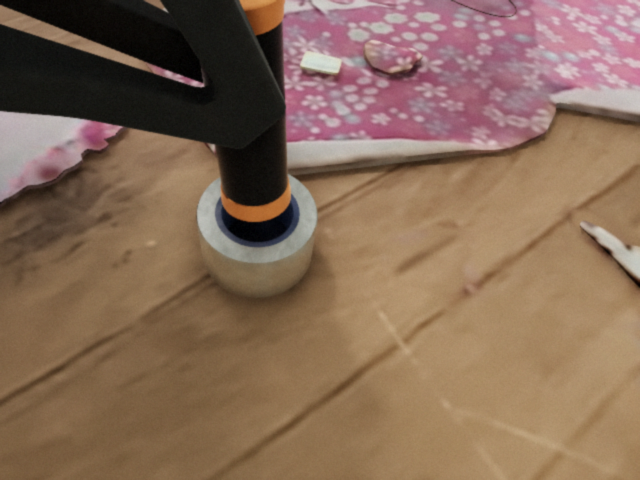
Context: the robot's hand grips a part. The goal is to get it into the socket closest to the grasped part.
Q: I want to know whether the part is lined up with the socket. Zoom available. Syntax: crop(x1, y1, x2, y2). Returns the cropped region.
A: crop(170, 100, 350, 280)
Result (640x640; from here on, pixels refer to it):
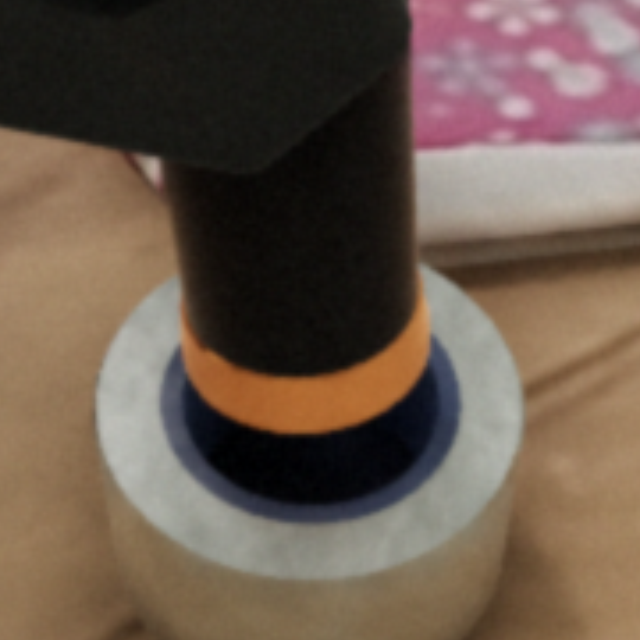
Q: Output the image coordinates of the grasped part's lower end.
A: [307, 345]
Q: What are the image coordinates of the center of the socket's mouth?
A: [312, 397]
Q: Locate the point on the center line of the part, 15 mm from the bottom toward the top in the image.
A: [292, 198]
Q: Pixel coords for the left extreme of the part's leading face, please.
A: [183, 350]
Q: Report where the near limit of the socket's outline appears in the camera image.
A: [312, 505]
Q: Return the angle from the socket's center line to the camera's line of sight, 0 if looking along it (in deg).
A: 36°
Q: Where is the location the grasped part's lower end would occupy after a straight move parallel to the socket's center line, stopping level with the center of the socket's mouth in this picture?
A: [307, 396]
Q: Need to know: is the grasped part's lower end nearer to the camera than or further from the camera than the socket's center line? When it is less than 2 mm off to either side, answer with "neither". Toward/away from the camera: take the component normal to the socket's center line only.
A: neither
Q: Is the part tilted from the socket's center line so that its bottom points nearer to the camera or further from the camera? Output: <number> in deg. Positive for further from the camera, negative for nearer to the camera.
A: -6
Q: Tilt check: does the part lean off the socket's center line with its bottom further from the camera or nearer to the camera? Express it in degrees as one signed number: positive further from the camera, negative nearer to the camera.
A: -6
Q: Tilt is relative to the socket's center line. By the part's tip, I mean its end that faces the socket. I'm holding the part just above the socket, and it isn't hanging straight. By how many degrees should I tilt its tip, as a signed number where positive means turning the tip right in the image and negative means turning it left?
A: -4°
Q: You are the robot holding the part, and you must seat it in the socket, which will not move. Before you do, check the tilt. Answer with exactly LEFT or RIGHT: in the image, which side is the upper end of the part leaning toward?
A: LEFT
